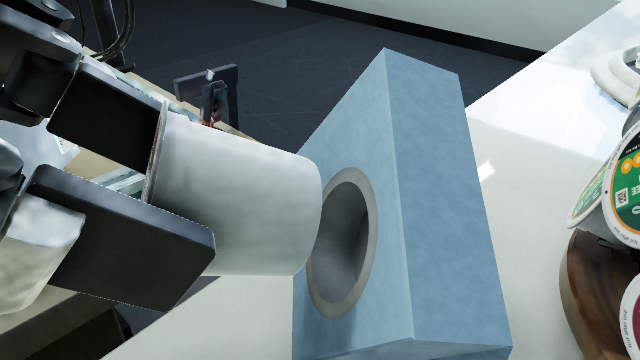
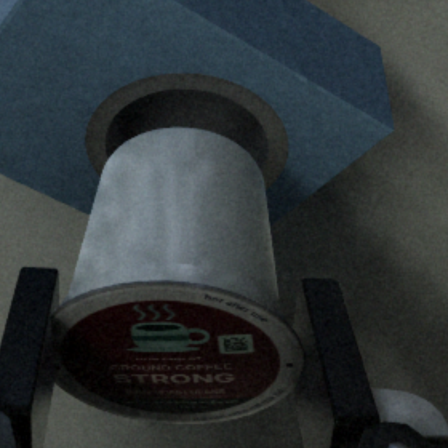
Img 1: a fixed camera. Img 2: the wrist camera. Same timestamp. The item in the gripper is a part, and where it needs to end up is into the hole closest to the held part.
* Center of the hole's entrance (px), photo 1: (336, 241)
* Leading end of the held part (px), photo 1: (298, 217)
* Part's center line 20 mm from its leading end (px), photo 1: (234, 206)
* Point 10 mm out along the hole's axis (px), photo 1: (308, 236)
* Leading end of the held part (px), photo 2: (182, 180)
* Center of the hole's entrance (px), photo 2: (186, 149)
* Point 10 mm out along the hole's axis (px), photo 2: (183, 180)
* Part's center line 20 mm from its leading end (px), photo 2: (177, 254)
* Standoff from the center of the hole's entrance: 16 mm
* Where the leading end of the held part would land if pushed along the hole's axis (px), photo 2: (186, 130)
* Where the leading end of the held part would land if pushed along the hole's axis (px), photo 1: (344, 225)
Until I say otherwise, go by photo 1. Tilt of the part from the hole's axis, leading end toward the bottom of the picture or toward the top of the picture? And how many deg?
Up, 0.4°
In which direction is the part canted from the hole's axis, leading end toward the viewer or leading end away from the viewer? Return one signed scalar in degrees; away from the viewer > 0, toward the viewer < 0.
-0.4
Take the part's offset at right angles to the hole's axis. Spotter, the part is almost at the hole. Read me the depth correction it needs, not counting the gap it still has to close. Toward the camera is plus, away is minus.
-4 mm
